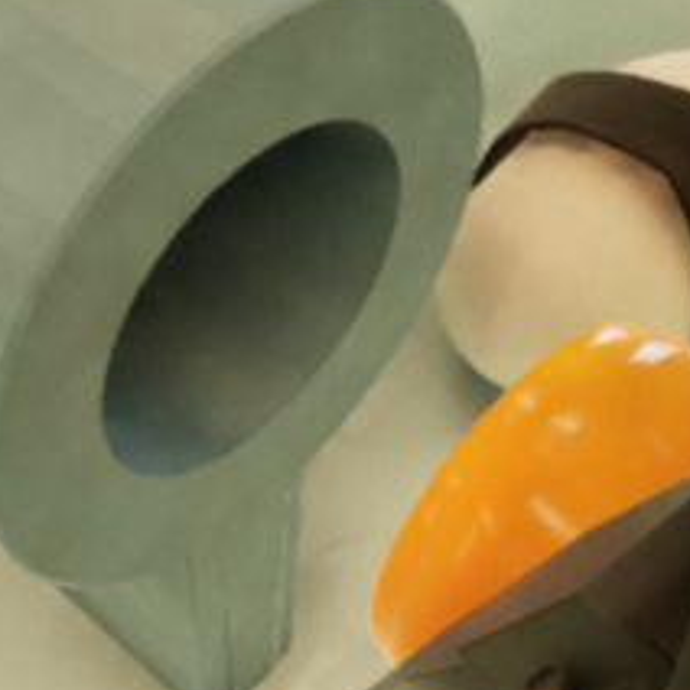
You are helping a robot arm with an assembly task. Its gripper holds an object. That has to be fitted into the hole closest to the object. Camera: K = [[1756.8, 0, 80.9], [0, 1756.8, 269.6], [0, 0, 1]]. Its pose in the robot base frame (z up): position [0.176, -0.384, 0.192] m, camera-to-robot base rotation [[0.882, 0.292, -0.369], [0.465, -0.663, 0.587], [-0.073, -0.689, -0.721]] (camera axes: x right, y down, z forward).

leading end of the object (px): [493, 476]
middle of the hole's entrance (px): [258, 304]
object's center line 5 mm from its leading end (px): [547, 518]
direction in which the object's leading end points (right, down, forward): [-0.67, -0.55, 0.51]
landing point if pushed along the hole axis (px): [249, 301]
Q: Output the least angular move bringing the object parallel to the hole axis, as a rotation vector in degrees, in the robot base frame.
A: [-1, -3, 0]
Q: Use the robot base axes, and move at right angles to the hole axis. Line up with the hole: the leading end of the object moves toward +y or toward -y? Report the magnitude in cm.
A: 0.10 cm +y
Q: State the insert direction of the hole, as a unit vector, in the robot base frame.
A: [-0.94, 0.35, 0.00]
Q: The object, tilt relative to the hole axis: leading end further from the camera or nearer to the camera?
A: nearer
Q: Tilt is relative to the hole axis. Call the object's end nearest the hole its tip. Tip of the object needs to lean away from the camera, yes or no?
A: Yes
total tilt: 3 degrees
